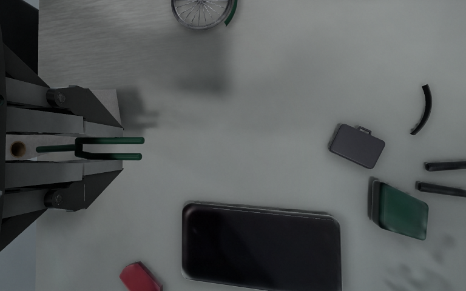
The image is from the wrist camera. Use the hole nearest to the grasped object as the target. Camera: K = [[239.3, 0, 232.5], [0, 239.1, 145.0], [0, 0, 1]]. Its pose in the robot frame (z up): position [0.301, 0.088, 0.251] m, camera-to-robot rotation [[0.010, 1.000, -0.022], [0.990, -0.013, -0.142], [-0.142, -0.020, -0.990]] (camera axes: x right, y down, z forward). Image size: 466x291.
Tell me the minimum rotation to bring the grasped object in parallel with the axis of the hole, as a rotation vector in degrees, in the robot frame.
[-1, 0, 0]
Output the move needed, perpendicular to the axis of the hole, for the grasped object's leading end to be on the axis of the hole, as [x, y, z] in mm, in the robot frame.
[-0.3, 0.0, 1.6]
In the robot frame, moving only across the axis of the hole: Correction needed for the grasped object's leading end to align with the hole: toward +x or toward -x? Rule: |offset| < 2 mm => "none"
none
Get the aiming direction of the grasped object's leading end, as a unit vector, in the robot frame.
[0.00, -1.00, -0.02]
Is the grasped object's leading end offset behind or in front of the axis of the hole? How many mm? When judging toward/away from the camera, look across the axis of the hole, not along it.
behind, 1.6 mm
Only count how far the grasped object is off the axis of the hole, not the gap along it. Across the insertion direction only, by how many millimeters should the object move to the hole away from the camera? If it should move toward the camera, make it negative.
-1.6 mm
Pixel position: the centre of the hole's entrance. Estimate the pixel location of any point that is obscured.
(18,149)
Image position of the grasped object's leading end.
(37,149)
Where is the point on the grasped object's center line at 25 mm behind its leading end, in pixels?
(71,149)
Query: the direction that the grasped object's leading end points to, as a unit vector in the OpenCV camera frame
[-0.99, 0.01, 0.16]
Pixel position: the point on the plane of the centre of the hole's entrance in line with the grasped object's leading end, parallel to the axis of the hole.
(20,149)
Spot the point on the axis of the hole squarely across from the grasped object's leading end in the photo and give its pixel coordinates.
(35,149)
